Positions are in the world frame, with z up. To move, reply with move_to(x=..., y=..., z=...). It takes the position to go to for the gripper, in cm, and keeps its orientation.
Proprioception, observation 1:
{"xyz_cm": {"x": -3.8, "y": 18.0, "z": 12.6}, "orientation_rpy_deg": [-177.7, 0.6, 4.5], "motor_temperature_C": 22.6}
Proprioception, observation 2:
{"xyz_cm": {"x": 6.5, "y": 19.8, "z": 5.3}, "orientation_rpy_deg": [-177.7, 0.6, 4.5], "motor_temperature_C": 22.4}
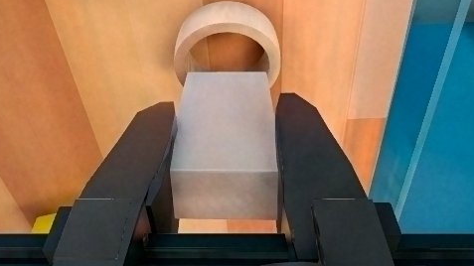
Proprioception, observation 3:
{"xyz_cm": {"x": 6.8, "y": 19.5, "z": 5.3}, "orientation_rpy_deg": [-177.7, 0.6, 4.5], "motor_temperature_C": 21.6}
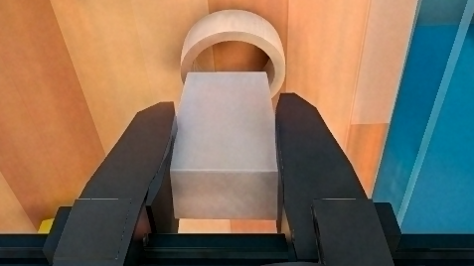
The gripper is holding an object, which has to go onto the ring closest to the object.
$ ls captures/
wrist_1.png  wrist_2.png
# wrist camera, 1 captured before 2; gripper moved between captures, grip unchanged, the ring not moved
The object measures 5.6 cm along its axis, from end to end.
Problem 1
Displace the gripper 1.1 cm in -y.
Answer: move_to(x=6.8, y=18.4, z=5.3)

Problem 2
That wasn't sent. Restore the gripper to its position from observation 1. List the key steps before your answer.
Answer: Now at {"x": 6.8, "y": 19.5, "z": 5.3}
Move by {"x": -10.6, "y": -1.5, "z": 7.3}
x: 6.8 - 10.6 = -3.8
y: 19.5 - 1.5 = 18.0
z: 5.3 + 7.3 = 12.6
Answer: move_to(x=-3.8, y=18.0, z=12.6)
